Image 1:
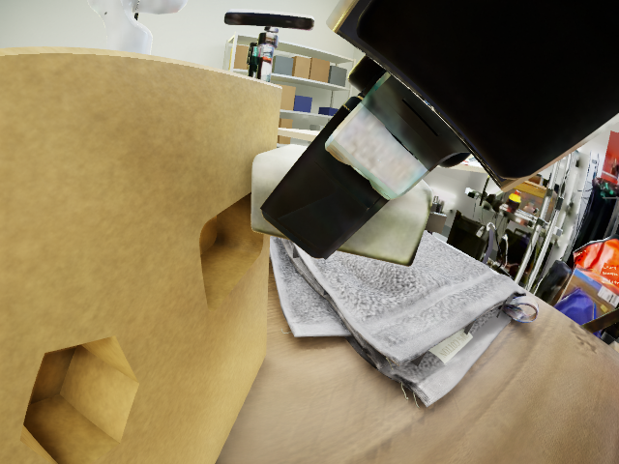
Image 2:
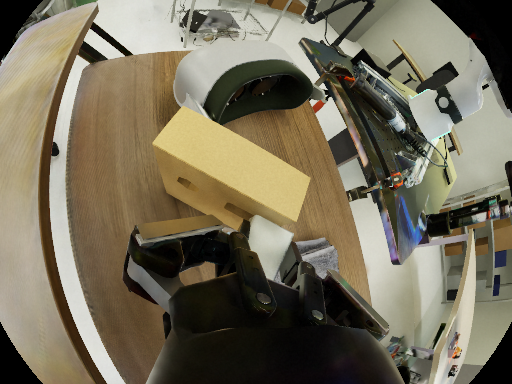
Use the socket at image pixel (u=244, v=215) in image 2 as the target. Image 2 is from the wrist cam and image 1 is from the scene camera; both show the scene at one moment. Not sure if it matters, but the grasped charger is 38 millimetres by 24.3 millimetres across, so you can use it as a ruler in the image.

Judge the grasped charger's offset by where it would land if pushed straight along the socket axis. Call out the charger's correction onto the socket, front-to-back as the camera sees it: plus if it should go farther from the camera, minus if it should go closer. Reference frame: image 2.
+5.5 mm
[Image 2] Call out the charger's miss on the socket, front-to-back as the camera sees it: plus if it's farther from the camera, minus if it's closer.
-5.5 mm
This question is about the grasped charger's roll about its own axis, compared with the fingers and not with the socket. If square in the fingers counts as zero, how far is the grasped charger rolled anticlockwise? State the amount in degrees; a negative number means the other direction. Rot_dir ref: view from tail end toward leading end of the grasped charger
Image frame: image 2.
-7
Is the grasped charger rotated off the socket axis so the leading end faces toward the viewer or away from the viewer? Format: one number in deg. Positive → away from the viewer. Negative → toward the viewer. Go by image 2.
-1
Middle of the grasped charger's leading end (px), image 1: [269, 182]
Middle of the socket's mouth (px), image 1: [239, 242]
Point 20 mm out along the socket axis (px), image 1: [308, 257]
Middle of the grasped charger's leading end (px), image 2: [271, 224]
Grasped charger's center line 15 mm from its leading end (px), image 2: [265, 240]
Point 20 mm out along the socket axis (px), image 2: [235, 235]
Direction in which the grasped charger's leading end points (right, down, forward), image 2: [0.39, -0.84, 0.37]
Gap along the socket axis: 0.2 mm
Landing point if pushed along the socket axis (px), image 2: [271, 224]
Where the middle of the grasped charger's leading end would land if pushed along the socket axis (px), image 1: [269, 182]
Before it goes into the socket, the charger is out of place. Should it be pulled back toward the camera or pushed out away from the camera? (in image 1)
Pulled back
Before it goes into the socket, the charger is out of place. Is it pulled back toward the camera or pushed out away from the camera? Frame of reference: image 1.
Pushed out
